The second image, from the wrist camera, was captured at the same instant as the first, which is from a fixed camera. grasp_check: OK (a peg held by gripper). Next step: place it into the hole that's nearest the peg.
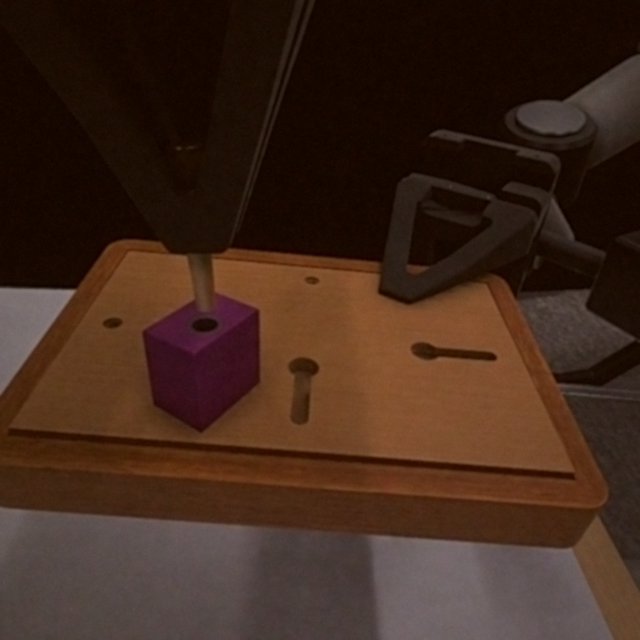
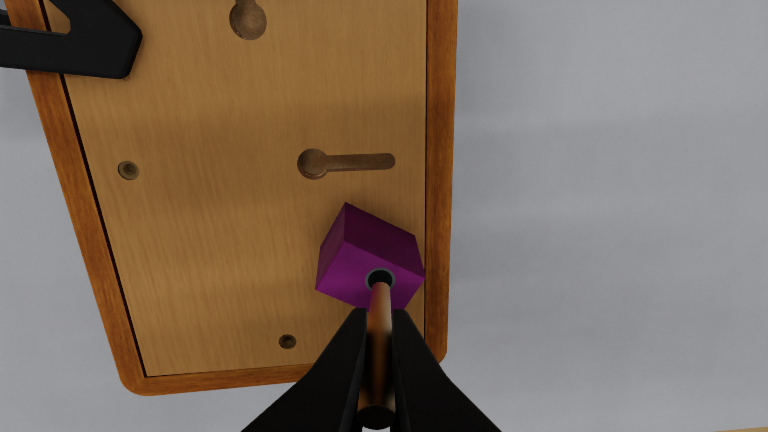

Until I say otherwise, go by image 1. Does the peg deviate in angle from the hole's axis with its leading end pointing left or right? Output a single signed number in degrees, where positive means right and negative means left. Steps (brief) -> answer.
Leading end at (206, 307)
30 mm back along its center line: (190, 192)
If it were straight, that would be at (198, 195)
The difference has a component of 7.0 px left
At about 4.45 px/mm, that's 7.0 / 4.45 = 1.6 mm
Its tail end leans asin(1.6 / 30) = 3° that way, so its leading end points right
Answer: 3
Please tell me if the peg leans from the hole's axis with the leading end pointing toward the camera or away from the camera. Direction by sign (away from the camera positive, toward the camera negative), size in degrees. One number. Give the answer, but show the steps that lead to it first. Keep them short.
If it were straight, the peg would be seen about 58° from end-on
It's seen about 64° from end-on
Its tail end leans 64 - 58 = 6° away from the camera, so its leading end points toward the camera
Answer: -6
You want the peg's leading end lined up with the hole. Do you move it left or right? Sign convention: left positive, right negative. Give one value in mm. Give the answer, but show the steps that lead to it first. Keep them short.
Leading end at (206, 307), hole at (204, 325)
Gap along the axis ≈ 5.5 mm
Pushed straight in, it lands at (207, 324)
Its miss has a component of 2.9 px right
Scale that way ≈ 3.87 px/mm
Offset = 2.9 / 3.87 = 0.7 mm
Answer: 0.7
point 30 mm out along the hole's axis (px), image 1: (196, 218)
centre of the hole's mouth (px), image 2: (380, 280)
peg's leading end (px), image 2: (380, 289)
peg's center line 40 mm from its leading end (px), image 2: (376, 414)
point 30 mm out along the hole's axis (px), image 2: (387, 353)
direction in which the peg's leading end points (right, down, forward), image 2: [0.02, -0.49, 0.87]
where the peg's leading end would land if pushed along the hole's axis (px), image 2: (379, 278)
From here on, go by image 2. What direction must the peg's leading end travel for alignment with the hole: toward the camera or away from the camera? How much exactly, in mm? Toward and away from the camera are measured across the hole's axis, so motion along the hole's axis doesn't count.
away, 0.8 mm
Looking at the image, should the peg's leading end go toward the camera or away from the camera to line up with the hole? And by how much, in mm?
away, 0.8 mm
